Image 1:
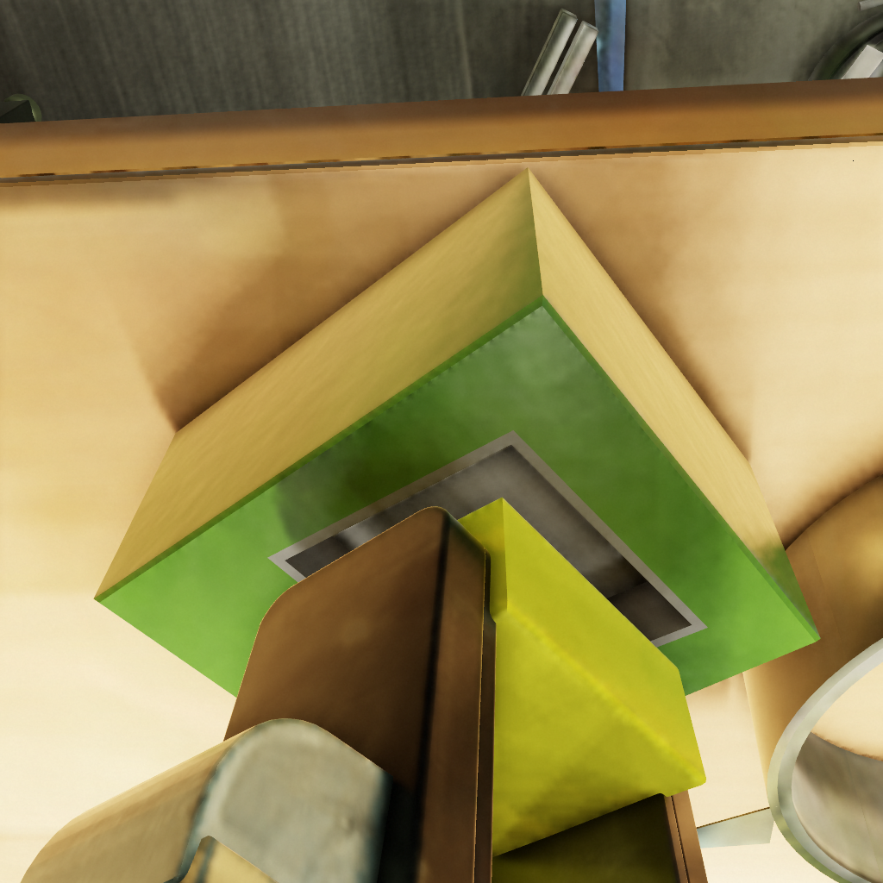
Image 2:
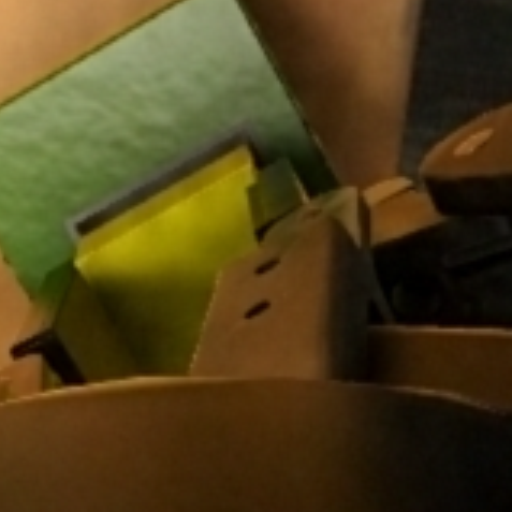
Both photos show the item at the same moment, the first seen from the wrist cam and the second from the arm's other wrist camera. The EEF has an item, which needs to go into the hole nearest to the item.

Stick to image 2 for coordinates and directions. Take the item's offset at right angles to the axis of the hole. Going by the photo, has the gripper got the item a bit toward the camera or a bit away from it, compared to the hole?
A bit toward the camera, 0.6 mm.
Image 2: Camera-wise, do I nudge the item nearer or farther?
farther
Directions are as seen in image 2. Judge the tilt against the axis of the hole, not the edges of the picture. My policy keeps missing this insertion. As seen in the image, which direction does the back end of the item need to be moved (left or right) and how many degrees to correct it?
Left, 2.0 degrees
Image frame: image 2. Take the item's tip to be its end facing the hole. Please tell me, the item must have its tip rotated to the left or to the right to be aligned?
To the right.
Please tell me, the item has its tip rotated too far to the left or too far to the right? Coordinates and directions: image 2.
Too far to the left.
